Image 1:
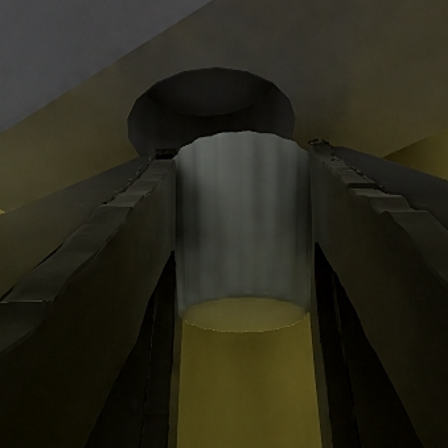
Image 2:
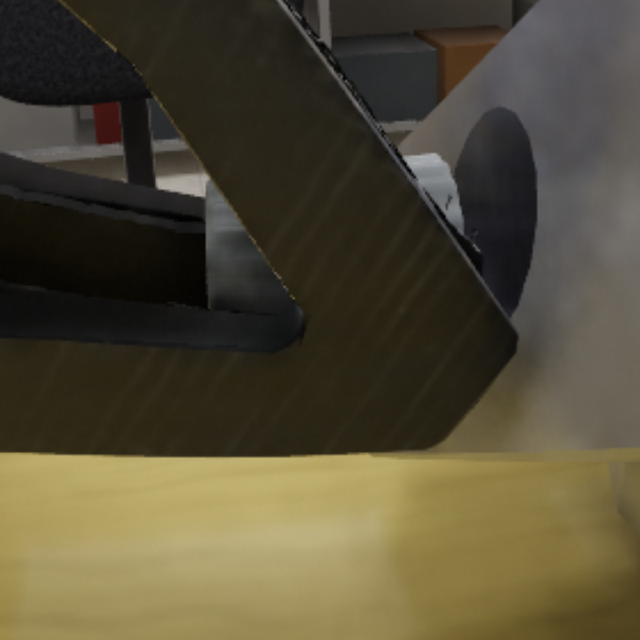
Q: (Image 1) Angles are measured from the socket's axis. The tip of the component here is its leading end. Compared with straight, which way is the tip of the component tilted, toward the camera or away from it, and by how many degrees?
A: Toward the camera, 10°

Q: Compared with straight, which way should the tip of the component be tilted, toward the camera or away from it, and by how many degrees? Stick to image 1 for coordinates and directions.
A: Away from the camera, 10°

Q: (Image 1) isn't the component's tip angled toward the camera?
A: yes

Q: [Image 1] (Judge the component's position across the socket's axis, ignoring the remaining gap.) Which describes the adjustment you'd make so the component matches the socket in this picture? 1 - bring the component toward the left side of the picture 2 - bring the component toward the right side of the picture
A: 1

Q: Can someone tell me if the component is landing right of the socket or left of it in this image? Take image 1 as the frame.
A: It's landing right of it.

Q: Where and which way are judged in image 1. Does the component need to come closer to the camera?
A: Yes.

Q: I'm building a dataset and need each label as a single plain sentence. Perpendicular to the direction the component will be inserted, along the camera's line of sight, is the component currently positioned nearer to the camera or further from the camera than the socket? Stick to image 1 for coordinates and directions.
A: It is positioned further from the camera.

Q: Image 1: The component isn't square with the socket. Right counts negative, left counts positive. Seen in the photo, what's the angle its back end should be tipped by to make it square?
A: -4°

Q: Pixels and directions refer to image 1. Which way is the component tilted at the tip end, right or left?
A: Right

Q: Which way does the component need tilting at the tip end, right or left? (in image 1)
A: Left
